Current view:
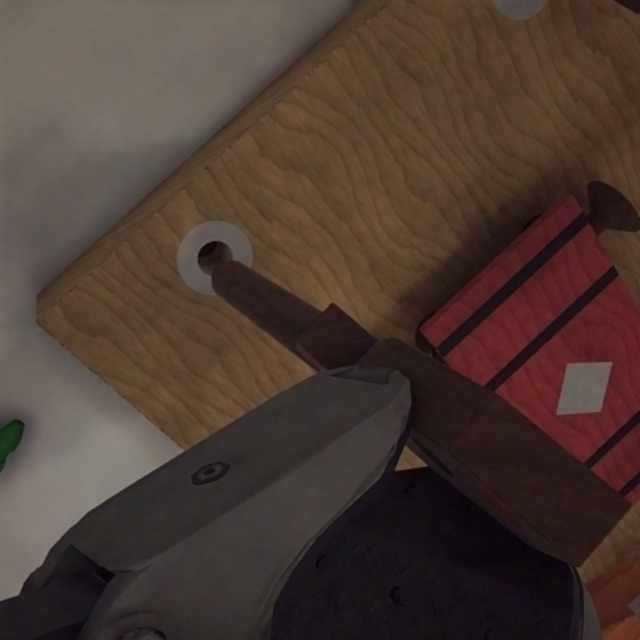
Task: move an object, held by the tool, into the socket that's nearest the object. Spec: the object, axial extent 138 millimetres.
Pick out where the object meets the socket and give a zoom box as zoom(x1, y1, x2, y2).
zoom(160, 200, 290, 330)
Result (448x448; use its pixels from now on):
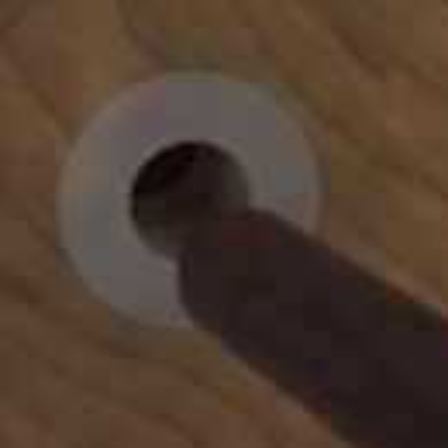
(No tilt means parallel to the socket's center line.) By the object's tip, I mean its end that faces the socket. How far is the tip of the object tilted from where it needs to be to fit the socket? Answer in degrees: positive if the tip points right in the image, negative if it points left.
-6°
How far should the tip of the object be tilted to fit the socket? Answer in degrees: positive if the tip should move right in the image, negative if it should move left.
+6°
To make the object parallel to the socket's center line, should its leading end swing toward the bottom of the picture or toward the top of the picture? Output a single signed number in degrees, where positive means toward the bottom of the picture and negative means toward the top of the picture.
-2
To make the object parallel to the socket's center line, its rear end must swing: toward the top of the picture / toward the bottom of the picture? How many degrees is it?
2° down
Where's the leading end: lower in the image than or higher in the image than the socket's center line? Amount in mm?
2.3 mm higher
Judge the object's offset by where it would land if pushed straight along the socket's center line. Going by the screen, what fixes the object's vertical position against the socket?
Bring it lower
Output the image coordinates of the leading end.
[227, 264]
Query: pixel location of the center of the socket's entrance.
[191, 202]
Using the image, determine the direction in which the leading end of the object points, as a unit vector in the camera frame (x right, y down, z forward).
[-0.43, -0.27, 0.86]
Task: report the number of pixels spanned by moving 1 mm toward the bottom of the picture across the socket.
10.7
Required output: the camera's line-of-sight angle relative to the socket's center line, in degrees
19
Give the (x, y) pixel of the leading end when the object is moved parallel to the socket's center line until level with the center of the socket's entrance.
[159, 180]
